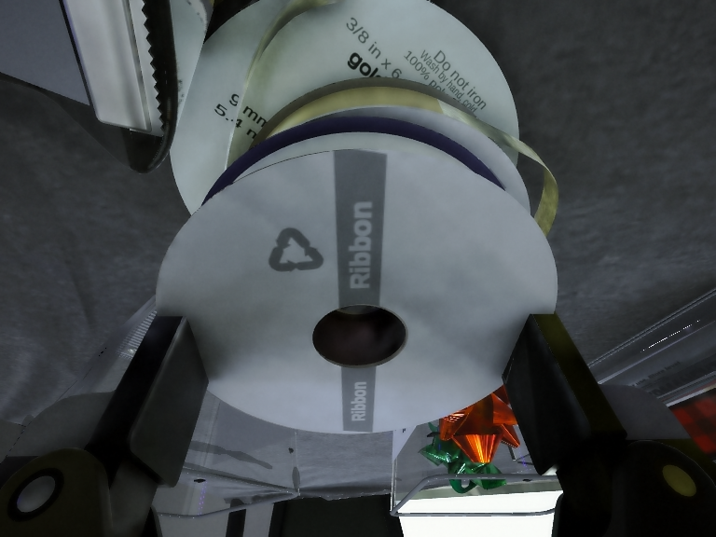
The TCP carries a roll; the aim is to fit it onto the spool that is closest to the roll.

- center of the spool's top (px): [375, 257]
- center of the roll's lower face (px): [357, 282]
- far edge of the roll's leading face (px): [364, 376]
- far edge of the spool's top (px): [376, 337]
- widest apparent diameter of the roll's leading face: 326 px
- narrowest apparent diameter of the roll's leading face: 259 px
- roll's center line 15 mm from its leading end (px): [359, 324]
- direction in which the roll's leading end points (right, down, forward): [-0.04, -0.61, 0.79]
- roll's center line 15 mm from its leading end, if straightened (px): [358, 331]
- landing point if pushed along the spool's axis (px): [356, 259]
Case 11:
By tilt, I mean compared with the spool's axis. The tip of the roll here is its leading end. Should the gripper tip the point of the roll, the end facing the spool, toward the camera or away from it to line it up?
Toward the camera
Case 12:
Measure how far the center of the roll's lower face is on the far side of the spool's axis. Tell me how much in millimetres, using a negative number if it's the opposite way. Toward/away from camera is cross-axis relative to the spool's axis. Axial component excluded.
0.1
